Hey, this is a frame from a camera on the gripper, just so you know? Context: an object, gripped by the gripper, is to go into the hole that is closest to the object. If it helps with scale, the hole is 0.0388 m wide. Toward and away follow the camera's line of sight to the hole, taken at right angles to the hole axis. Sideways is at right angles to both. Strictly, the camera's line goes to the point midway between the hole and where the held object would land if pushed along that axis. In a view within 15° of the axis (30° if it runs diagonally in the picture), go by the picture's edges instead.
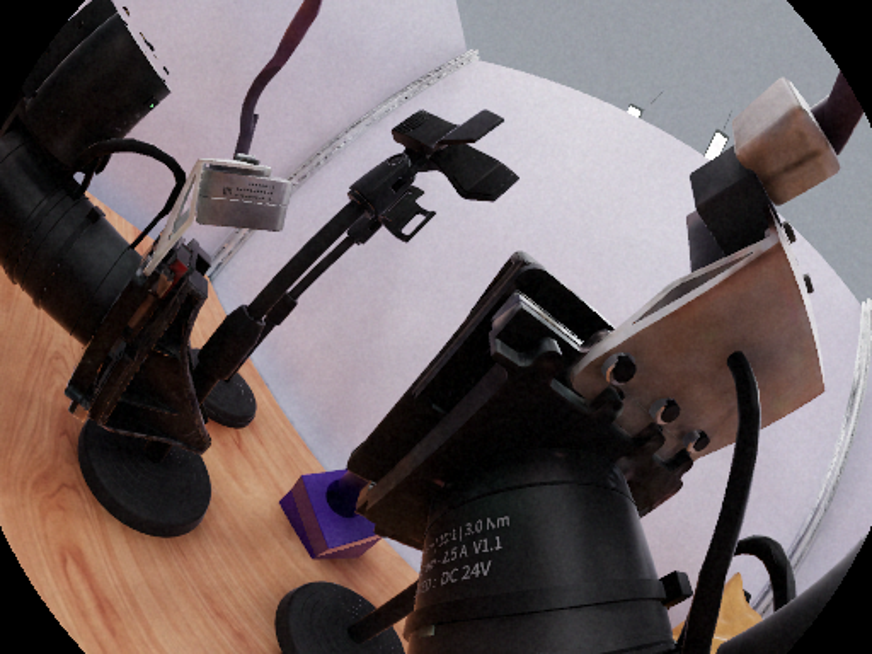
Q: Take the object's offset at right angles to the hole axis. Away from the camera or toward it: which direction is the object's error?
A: Away from the camera.
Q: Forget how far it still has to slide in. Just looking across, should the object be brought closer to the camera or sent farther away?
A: closer
